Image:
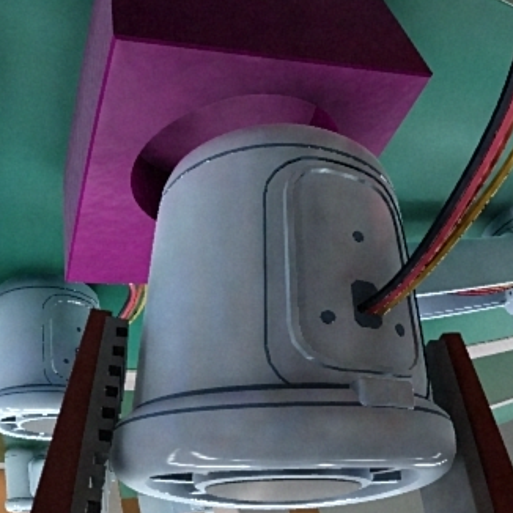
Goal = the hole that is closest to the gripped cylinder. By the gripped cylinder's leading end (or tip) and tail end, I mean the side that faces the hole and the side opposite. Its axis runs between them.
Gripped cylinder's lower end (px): [277, 196]
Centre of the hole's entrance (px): [239, 173]
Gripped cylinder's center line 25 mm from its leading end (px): [280, 295]
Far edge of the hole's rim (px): [256, 227]
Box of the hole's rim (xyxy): [130, 94, 341, 233]
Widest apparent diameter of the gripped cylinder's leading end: 217 px
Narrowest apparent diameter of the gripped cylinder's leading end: 133 px
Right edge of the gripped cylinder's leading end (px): [385, 181]
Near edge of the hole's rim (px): [215, 100]
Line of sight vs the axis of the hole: 53°
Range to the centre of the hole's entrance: 13.9 cm
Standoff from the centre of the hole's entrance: 12.6 mm
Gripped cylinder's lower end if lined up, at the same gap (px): [250, 216]
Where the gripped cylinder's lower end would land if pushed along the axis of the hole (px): [264, 153]

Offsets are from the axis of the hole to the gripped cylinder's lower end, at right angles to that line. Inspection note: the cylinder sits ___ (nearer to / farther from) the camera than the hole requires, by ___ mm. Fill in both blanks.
Nearer to, 4.8 mm

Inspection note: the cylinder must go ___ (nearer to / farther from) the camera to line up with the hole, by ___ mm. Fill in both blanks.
Farther from, 4.8 mm

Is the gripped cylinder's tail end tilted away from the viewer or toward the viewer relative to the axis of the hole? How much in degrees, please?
5° toward

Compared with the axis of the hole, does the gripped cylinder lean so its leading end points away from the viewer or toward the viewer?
Away

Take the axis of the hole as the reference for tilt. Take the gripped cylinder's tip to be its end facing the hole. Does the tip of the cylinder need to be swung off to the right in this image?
No.

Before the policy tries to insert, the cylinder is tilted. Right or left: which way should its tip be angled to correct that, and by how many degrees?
Left, 12 degrees
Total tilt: 13°
